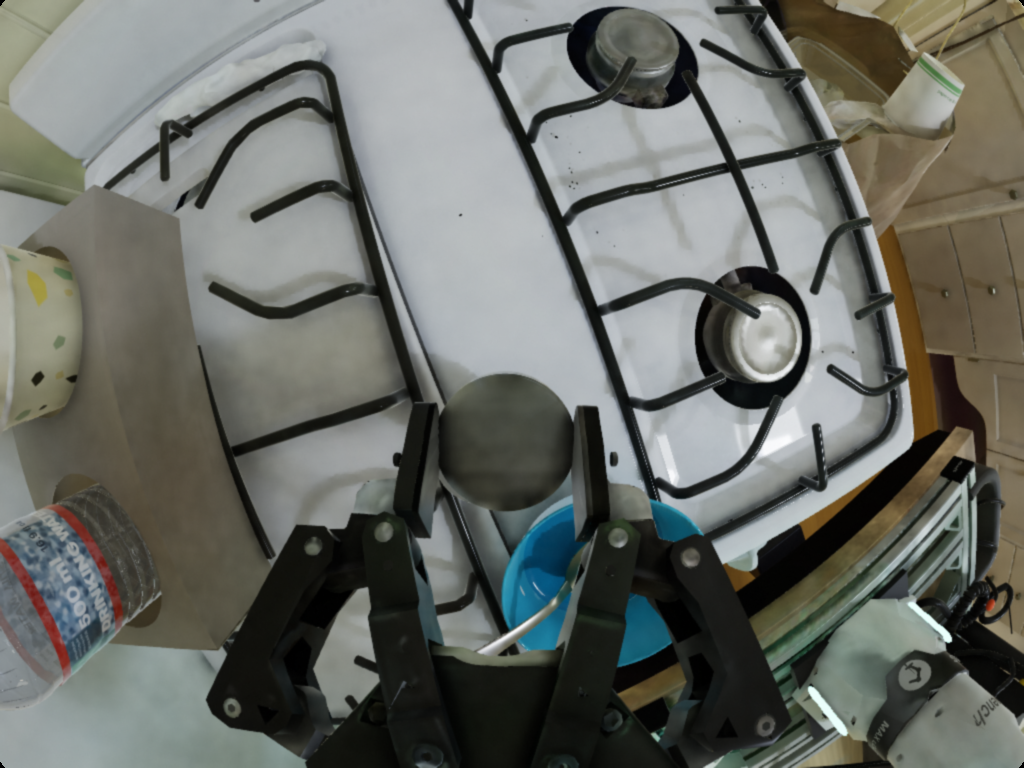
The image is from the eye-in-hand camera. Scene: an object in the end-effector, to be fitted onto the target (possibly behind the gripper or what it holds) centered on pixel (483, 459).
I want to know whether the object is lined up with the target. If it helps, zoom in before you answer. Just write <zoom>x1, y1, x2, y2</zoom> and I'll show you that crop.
<zoom>410, 310, 660, 560</zoom>
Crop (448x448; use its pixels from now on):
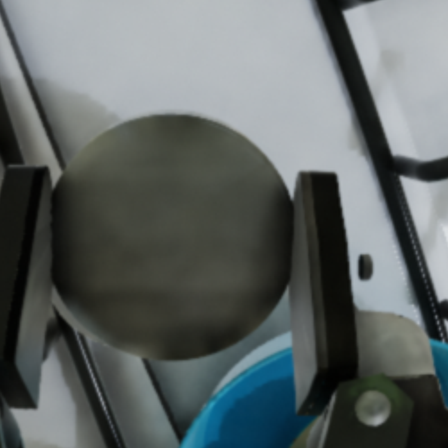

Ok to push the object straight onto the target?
Not yet. Shift the object 0.008 m left and 0.012 m down in the image. Then slide it straight on.

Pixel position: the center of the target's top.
(131, 267)

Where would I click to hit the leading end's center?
(171, 226)

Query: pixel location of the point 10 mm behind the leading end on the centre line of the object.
(170, 238)

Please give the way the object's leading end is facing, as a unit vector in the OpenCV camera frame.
[-0.01, -0.09, 1.00]

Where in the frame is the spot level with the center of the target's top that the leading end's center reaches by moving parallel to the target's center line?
(171, 211)

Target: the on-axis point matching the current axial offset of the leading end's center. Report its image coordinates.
(127, 286)

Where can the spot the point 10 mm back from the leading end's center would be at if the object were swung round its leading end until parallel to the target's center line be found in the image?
(170, 239)
